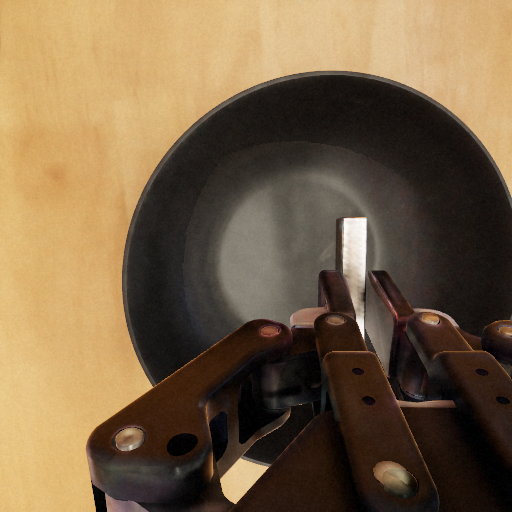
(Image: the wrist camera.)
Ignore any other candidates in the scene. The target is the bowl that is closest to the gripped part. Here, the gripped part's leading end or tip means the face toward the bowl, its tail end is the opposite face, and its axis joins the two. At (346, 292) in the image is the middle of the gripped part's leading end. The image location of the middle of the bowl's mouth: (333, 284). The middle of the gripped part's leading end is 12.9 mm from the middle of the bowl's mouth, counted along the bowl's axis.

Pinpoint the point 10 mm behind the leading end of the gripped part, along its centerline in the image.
(351, 295)
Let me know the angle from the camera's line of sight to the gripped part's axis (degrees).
13°
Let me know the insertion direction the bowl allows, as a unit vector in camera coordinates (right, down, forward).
[-0.13, -0.16, 0.98]
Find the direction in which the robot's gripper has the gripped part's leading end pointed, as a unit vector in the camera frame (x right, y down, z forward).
[0.00, -0.05, 1.00]
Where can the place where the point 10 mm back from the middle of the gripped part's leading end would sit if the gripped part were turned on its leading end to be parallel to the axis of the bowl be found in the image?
(355, 298)
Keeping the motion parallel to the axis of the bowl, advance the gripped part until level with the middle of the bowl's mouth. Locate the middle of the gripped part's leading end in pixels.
(336, 284)
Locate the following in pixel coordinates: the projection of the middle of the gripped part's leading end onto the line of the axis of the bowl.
(343, 292)
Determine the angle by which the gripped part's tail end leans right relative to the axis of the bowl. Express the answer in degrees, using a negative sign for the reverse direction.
-8
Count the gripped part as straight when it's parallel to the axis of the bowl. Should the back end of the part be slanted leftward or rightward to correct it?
It should be slanted rightward.
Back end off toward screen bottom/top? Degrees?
Toward screen top, 6°
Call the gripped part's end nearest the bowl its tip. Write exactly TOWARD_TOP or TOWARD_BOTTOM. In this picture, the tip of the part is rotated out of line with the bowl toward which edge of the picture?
TOWARD_BOTTOM
